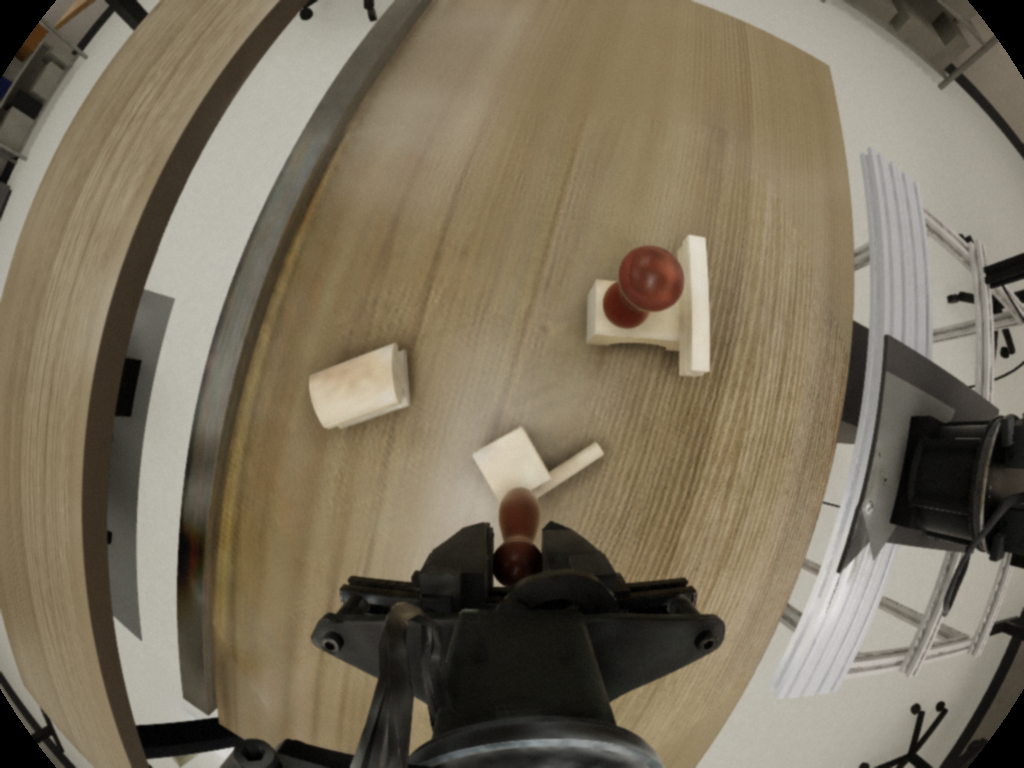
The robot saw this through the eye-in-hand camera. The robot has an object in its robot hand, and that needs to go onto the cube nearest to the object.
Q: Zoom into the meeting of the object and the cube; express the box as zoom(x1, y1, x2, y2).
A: zoom(410, 360, 660, 610)
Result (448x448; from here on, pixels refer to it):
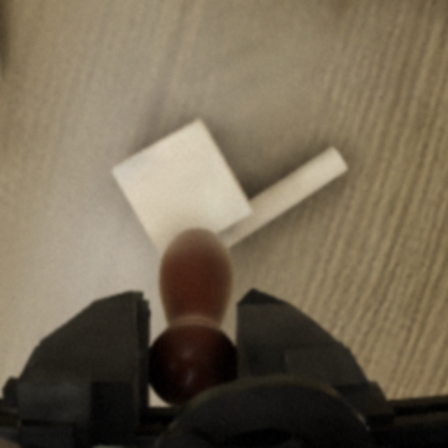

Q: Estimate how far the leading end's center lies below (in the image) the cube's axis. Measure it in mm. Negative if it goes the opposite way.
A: 17

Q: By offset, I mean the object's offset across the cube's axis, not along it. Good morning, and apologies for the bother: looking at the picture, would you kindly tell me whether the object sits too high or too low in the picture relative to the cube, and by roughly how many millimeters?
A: Too low, by 17 mm

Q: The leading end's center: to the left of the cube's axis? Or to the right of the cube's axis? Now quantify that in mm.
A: 4 mm right

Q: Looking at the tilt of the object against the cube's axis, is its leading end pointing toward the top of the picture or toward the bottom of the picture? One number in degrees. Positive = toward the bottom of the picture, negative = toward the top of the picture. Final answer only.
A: -8

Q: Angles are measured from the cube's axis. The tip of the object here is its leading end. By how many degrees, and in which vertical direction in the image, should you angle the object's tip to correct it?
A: 8° down

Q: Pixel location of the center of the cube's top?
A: (182, 192)

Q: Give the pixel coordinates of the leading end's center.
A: (197, 256)

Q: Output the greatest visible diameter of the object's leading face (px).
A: 64

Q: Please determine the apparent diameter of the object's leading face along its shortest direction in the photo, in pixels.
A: 59

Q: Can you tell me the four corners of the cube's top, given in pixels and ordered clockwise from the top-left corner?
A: (109, 170), (200, 119), (254, 213), (164, 263)

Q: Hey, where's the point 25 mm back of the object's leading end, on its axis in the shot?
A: (195, 291)

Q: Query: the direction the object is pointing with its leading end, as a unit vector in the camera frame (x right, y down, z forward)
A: [0.03, -0.06, 1.00]

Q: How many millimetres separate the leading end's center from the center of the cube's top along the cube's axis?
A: Hard to tell from nearly end-on: roughly 0 to 13 mm. A side view would settle it.

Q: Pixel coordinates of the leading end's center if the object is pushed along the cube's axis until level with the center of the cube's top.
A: (197, 254)

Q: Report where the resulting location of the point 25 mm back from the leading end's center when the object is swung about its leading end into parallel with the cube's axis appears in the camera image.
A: (196, 279)

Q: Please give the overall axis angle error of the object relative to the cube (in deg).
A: 8
